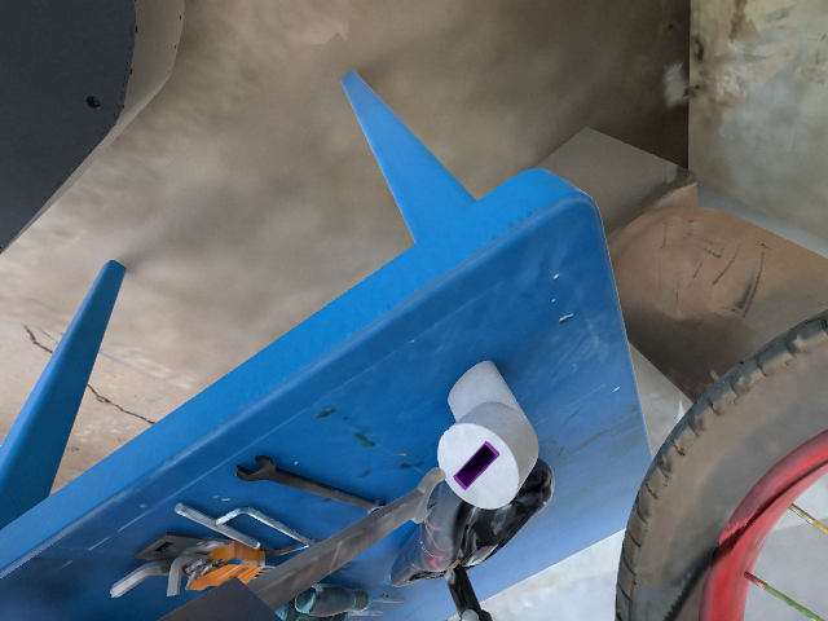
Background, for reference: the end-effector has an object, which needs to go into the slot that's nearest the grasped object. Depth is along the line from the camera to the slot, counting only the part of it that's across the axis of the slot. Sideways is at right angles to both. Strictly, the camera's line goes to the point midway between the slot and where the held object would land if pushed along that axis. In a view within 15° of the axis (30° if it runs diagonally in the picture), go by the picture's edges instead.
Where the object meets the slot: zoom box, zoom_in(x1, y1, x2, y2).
zoom_in(320, 341, 600, 621)
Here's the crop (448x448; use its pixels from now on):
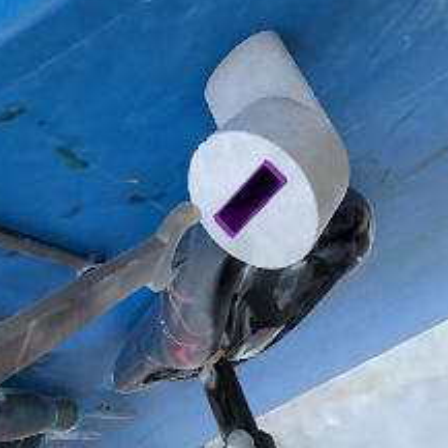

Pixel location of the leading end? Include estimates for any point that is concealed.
(188, 235)

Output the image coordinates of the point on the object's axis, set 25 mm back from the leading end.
(154, 257)

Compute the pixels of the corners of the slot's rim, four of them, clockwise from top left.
(264, 164), (282, 183), (234, 233), (217, 215)

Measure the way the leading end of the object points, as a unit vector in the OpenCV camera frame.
[0.47, 0.15, 0.87]

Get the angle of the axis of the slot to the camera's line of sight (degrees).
39

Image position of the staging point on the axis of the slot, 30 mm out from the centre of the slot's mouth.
(210, 243)

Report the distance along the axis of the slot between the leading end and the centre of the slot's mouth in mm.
29 mm

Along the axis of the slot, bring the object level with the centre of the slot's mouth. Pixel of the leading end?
(227, 195)

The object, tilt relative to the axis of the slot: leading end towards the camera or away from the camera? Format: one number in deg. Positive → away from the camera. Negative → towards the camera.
16

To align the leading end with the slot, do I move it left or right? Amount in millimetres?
7 mm right

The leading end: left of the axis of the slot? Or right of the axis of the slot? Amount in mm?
7 mm left

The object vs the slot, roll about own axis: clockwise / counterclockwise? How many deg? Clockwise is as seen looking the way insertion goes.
21° counterclockwise

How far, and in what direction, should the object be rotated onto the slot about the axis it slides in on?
21 degrees clockwise

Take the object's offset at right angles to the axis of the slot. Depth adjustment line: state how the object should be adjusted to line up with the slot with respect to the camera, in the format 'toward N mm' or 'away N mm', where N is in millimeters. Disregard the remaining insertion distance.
toward 6 mm

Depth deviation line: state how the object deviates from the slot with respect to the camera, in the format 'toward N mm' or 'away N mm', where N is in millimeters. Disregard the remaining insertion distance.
away 6 mm

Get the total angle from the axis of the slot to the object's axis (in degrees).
17
